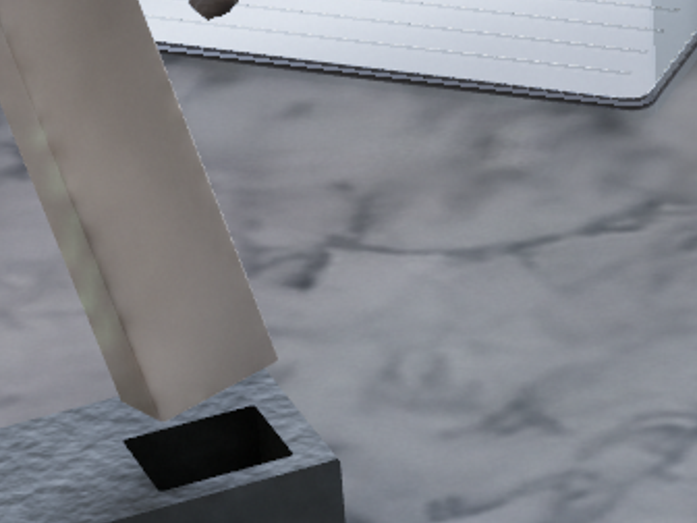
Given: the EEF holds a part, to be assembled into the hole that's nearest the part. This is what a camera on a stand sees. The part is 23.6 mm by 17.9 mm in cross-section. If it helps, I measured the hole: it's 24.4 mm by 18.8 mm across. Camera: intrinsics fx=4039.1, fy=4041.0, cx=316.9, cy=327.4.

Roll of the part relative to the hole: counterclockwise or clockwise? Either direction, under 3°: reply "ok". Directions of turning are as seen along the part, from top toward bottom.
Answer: counterclockwise

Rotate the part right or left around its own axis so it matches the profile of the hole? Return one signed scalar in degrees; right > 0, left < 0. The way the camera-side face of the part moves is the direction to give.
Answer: -7

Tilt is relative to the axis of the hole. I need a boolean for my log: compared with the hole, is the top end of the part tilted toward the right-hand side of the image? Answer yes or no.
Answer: no

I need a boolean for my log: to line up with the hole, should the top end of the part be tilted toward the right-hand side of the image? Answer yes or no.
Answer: yes

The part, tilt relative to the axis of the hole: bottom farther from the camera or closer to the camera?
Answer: closer

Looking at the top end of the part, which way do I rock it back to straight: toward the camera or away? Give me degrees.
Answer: Toward the camera, 10°

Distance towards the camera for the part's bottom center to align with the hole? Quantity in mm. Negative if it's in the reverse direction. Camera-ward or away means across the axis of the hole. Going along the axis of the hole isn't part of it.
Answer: 4.6

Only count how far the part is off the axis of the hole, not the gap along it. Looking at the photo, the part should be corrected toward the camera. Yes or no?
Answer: Yes
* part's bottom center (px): (200, 382)
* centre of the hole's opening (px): (207, 447)
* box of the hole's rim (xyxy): [121, 404, 294, 492]
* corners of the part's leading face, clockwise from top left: (120, 403), (237, 341), (281, 361), (162, 424)
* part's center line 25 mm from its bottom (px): (148, 252)
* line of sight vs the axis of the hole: 59°
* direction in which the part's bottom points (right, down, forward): [0.34, 0.88, 0.35]
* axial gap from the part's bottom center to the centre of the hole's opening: 10.2 mm
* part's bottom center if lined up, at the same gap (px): (202, 396)
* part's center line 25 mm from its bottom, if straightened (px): (187, 253)
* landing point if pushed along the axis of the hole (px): (205, 433)
